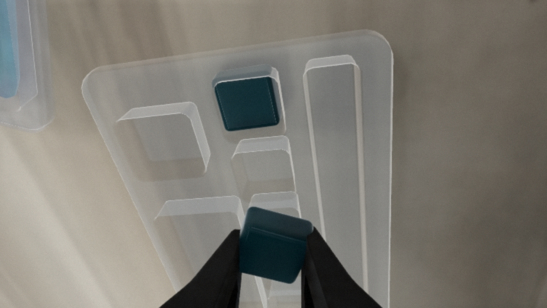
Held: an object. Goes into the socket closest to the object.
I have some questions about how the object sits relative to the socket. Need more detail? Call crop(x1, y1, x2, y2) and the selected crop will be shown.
crop(200, 130, 370, 300)
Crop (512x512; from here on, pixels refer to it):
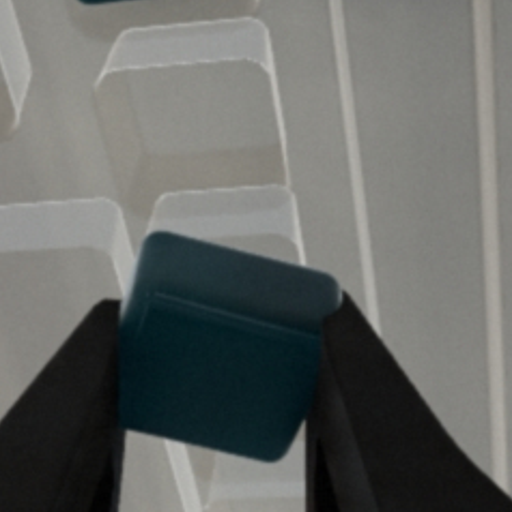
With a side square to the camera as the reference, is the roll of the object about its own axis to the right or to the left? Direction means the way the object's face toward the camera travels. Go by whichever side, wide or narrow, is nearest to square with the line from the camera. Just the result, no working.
Right
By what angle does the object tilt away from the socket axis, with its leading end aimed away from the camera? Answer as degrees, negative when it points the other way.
0
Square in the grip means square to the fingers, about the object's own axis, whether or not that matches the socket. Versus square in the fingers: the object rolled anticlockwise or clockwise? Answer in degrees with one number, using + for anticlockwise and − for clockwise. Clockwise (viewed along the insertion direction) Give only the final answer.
-14
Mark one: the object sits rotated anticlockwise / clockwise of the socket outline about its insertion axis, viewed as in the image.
clockwise
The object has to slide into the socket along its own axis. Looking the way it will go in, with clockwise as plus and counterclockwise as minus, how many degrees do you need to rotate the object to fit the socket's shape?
-25°
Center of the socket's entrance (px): (193, 143)
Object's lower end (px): (220, 312)
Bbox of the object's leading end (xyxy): [104, 217, 345, 397]
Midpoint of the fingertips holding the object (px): (218, 336)
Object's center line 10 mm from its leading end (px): (213, 388)
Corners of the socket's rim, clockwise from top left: (86, 74), (269, 57), (292, 208), (125, 219)
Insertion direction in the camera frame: [0.08, -0.54, 0.84]
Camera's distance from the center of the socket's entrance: 13.7 cm
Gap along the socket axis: 29 mm
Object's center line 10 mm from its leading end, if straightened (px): (211, 388)
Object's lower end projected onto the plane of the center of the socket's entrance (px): (238, 147)
